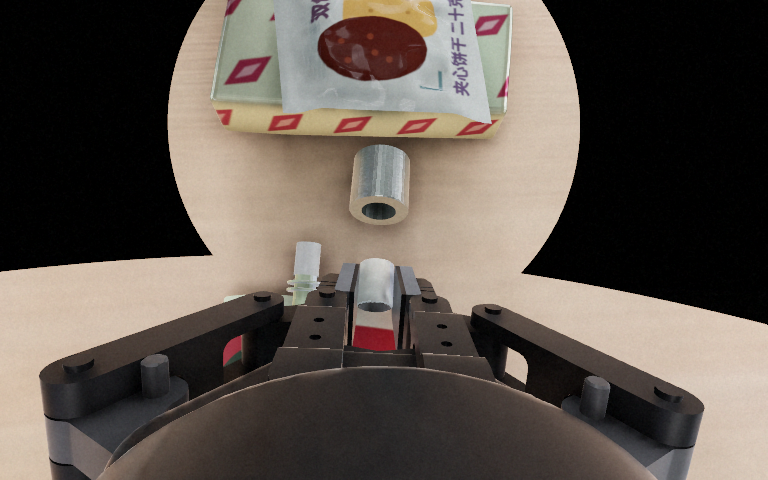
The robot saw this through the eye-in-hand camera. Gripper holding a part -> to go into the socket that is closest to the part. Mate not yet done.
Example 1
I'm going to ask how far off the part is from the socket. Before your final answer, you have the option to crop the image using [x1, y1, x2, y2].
[290, 180, 450, 340]
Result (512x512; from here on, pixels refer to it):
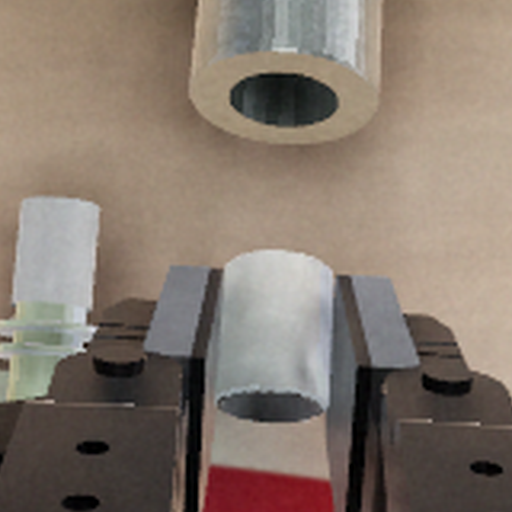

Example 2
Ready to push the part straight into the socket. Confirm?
Not yet. Shift the part 0.9 mm left and 1.9 mm to the far side. Then slide it straight in.
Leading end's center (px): [278, 270]
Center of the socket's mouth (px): [283, 100]
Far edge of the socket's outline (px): [282, 127]
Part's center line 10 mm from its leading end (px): [274, 342]
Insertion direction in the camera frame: [0.06, -0.90, 0.43]
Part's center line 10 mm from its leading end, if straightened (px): [273, 343]
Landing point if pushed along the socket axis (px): [290, 94]
